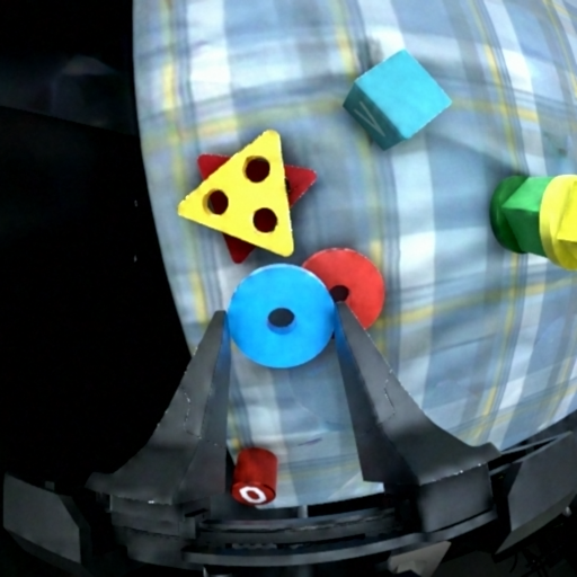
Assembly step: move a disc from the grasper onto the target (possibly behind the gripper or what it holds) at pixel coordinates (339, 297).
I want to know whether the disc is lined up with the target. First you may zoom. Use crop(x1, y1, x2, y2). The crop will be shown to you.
crop(160, 170, 470, 480)
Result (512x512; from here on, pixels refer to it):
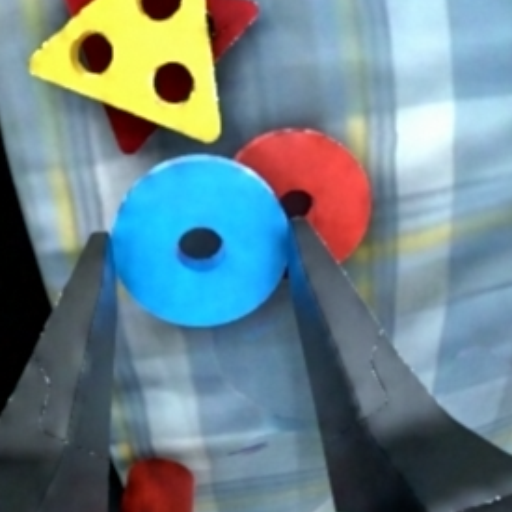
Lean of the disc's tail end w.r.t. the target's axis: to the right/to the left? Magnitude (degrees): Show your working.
Leading end at (199, 238)
10 mm back along its center line: (201, 253)
If it were straight, that would be at (198, 253)
The difference has a component of 2.5 px to the right
At about 4.17 px/mm, that's 2.5 / 4.17 = 0.6 mm
Its tail end leans asin(0.6 / 10) = 3° that way, so its leading end points to the left
Answer: Right, 3 degrees
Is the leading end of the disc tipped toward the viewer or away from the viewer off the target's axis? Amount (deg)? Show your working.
Leading end at (199, 238)
10 mm back along its center line: (201, 253)
If it were straight, that would be at (198, 253)
The difference has a component of 0.6 px away from the viewer
At about 3.88 px/mm, that's 0.6 / 3.88 = 0.2 mm
Its tail end leans asin(0.2 / 10) = 1° that way, so its leading end points toward the viewer
Answer: Toward, 1 degree
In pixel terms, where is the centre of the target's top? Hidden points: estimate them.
(296, 209)
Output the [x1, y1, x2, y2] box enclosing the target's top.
[219, 132, 370, 279]
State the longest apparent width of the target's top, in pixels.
155 px
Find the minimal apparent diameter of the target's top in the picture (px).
145 px
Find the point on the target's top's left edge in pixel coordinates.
(218, 224)
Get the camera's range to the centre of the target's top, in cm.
13.6 cm
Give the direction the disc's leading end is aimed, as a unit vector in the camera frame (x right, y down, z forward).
[-0.05, -0.28, 0.96]
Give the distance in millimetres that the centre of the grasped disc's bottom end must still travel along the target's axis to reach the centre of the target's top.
12.2 mm
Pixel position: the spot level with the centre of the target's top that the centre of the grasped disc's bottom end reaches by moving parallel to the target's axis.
(201, 222)
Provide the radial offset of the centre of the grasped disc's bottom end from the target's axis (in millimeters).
26.9 mm
